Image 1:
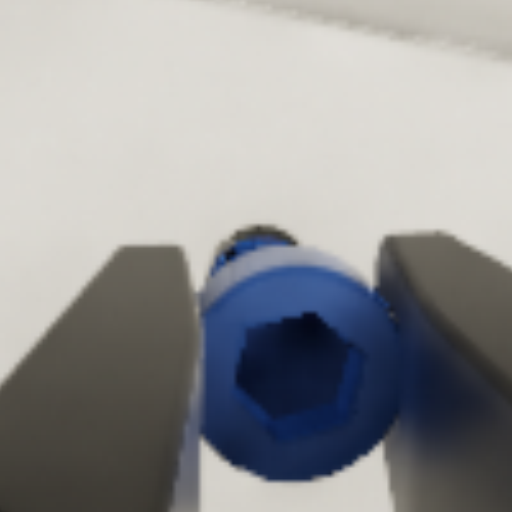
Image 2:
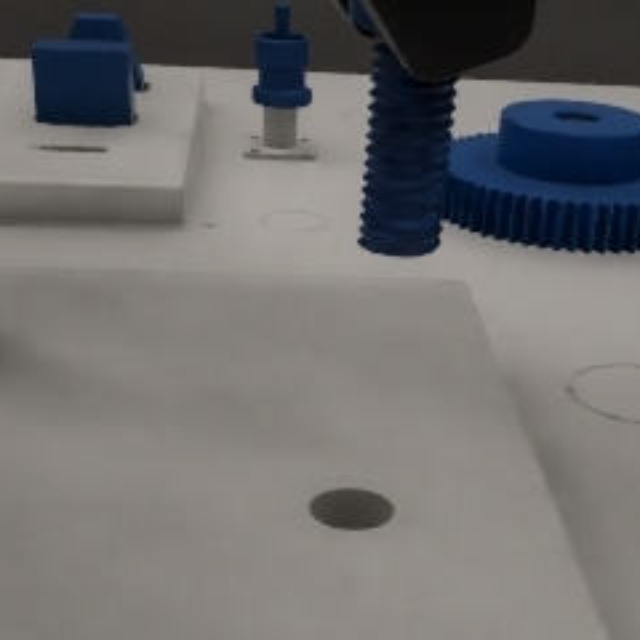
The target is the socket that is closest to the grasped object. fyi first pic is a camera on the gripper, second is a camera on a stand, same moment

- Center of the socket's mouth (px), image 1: [259, 277]
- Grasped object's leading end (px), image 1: [259, 292]
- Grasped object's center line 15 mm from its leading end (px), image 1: [276, 330]
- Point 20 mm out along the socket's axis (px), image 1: [275, 324]
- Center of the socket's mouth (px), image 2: [351, 507]
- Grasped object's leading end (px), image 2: [399, 244]
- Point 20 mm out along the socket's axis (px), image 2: [360, 332]
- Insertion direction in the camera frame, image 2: [-0.06, 0.86, 0.50]
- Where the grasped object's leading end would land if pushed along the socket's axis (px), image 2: [383, 496]
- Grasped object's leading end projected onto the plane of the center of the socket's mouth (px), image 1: [240, 231]
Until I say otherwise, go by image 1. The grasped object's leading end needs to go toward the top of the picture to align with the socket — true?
No
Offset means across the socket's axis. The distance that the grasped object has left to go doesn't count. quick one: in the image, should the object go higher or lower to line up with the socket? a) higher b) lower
b
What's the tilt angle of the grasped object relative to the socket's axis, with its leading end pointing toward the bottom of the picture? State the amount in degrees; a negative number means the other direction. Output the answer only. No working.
1.4
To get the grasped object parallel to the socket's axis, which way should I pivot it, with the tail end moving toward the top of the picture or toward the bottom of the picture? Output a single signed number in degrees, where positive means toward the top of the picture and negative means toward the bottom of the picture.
-1.4
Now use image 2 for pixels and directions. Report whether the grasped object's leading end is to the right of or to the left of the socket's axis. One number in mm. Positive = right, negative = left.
3
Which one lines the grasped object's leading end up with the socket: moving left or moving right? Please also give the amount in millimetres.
3 mm left
